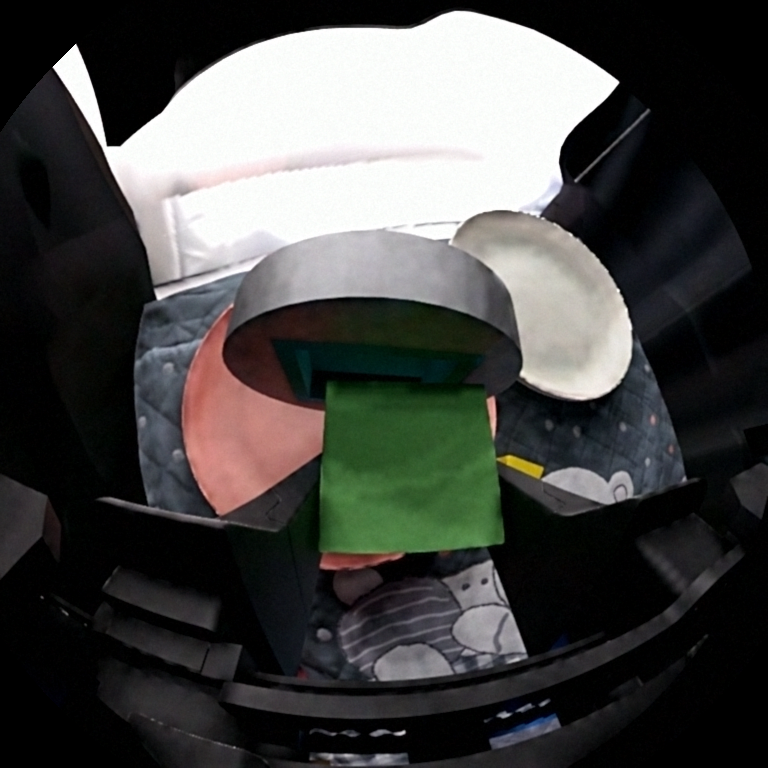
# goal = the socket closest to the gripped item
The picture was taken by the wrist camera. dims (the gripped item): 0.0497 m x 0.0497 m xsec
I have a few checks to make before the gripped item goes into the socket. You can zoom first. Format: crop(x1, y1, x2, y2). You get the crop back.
crop(250, 310, 630, 690)
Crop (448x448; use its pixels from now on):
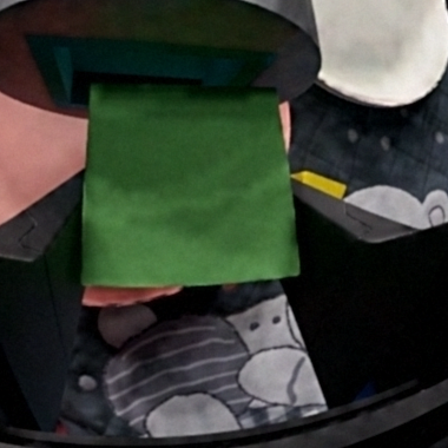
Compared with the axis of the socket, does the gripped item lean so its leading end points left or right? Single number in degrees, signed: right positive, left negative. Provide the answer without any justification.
-2
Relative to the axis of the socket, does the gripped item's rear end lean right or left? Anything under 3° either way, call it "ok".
ok
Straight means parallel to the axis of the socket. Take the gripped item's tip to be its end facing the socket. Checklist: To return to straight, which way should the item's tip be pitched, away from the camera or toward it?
The tip should be pitched 9° toward the camera.
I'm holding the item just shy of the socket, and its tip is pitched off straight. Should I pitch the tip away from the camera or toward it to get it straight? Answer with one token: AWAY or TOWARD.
TOWARD
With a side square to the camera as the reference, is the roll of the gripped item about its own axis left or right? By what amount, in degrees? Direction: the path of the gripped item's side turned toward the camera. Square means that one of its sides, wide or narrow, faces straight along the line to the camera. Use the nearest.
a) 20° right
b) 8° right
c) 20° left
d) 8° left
b
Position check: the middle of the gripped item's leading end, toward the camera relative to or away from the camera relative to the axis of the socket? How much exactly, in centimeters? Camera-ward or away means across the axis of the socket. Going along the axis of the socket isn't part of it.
Away, 0.46 cm
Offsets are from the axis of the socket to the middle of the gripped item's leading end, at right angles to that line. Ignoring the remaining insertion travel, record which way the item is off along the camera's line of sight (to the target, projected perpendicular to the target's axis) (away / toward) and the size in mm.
Away, 4.6 mm
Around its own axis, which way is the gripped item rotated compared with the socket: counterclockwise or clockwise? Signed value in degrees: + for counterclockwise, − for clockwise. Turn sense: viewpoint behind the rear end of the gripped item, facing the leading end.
3
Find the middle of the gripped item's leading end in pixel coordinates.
(175, 121)
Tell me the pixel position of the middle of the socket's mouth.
(143, 86)
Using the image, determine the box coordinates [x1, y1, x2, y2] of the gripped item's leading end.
[90, 81, 276, 147]
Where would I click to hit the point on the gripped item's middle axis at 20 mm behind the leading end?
(178, 183)
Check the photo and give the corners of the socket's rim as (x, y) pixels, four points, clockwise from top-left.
(52, 46), (248, 61), (202, 111), (70, 103)
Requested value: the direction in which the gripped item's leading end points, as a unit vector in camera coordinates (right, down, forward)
[-0.02, -0.88, 0.48]
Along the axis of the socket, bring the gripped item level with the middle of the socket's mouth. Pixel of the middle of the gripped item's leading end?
(176, 91)
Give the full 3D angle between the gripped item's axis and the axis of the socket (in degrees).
10°
